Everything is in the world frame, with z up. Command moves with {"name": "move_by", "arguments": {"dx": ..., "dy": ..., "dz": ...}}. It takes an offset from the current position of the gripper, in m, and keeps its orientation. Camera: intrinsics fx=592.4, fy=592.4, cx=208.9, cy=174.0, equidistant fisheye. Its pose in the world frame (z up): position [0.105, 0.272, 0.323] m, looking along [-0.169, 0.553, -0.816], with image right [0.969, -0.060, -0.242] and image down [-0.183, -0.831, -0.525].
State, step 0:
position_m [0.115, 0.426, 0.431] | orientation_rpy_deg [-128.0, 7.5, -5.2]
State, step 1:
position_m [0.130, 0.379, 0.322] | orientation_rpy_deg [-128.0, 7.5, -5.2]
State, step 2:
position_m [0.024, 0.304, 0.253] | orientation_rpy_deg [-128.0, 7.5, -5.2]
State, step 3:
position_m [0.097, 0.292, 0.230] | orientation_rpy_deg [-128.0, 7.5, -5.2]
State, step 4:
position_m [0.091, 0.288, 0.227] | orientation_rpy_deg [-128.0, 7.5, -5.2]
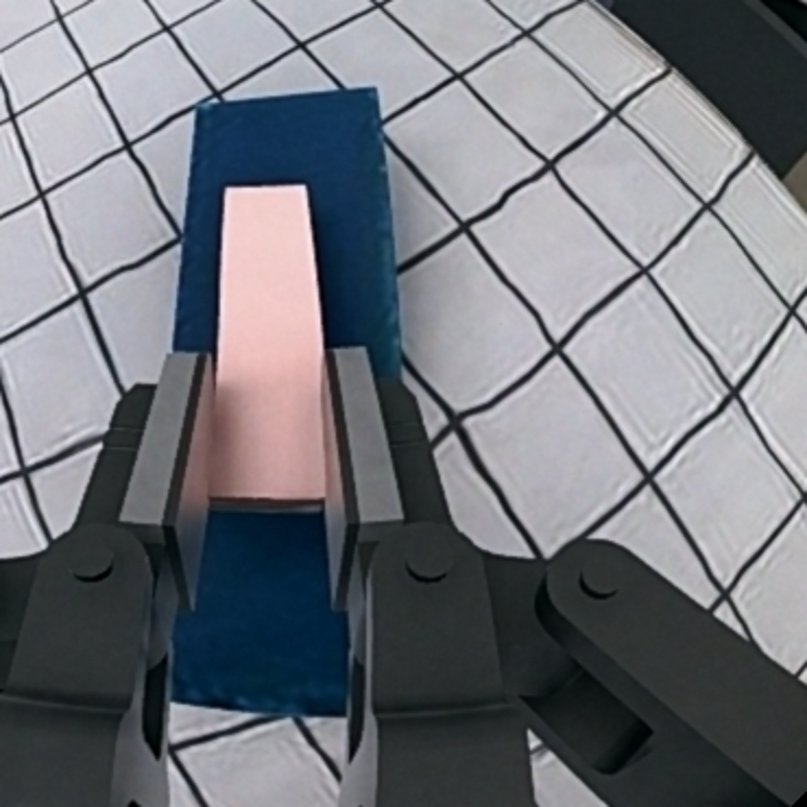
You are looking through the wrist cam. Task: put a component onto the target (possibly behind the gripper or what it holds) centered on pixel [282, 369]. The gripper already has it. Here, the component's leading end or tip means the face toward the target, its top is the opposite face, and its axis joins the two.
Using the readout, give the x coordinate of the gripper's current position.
0.091 m
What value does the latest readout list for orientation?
[-128.0, 7.5, -5.2]
